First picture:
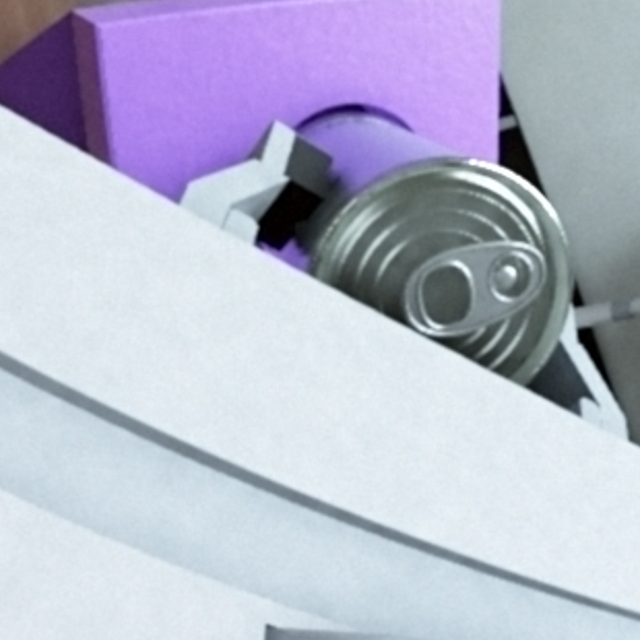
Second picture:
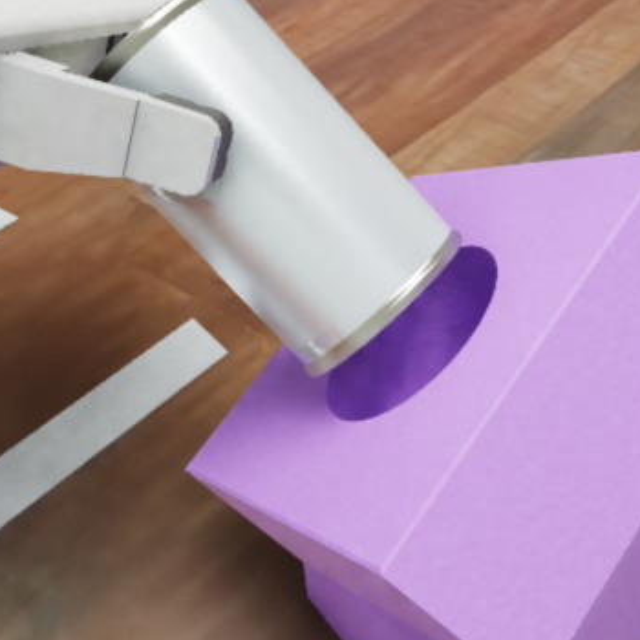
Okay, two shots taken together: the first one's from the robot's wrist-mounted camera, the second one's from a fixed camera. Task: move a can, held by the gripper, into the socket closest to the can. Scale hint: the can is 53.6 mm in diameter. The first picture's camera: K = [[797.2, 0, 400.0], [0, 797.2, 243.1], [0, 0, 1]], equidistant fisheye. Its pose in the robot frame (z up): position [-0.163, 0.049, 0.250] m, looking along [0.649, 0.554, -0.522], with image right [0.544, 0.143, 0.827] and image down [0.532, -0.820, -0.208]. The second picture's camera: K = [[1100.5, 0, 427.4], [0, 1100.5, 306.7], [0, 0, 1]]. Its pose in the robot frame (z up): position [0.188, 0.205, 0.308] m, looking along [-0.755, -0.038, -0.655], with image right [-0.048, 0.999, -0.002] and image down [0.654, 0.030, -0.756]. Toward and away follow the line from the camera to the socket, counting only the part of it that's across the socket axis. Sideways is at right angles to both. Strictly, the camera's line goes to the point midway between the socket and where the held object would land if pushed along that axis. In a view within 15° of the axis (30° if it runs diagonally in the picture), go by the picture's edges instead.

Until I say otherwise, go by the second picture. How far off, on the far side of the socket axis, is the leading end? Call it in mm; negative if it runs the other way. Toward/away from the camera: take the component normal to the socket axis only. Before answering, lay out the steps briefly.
The second picture: leading end at (387, 306), socket at (408, 330)
The first picture: leading end at (351, 204), socket at (346, 199)
Let g be the gap along the axis, d the offset away from the second picture's camera, and s the offset downward in the second picture
s ≈ -0.6 mm
In the second picture it looks 8.2 mm out along the axis: 0.91 g + 0.42 d = 8.2
In the first picture it looks 2.0 mm out along the axis: 0.53 g - 0.78 d + 0.33 s = 2.0
Solving: g = 7.8 mm, d = 2.5 mm
=> 2.5

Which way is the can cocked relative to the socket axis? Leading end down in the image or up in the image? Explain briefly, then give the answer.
Leading end at (387, 306)
50 mm back along its center line: (254, 163)
If it were straight, that would be at (250, 174)
The difference has a component of 11.6 px up in the image
At about 4.04 px/mm, that's 11.6 / 4.04 = 2.9 mm
Its back end leans asin(2.9 / 50) = 3° that way, so its leading end points down in the image
=> Down

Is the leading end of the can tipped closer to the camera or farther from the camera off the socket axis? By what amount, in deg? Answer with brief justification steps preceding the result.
If it were straight, the can would be seen about 67° from end-on
It's seen about 83° from end-on
Its back end leans 83 - 67 = 16° farther from the camera, so its leading end points closer to the camera
=> 16 degrees closer
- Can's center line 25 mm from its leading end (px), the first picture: (370, 224)
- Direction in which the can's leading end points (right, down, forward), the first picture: [-0.26, -0.25, 0.93]
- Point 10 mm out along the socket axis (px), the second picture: (383, 305)
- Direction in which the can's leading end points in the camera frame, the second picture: [0.67, 0.73, 0.15]
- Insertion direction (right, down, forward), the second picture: [0.65, 0.64, 0.42]
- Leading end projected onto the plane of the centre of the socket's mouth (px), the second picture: (407, 325)
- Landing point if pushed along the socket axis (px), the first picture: (339, 196)
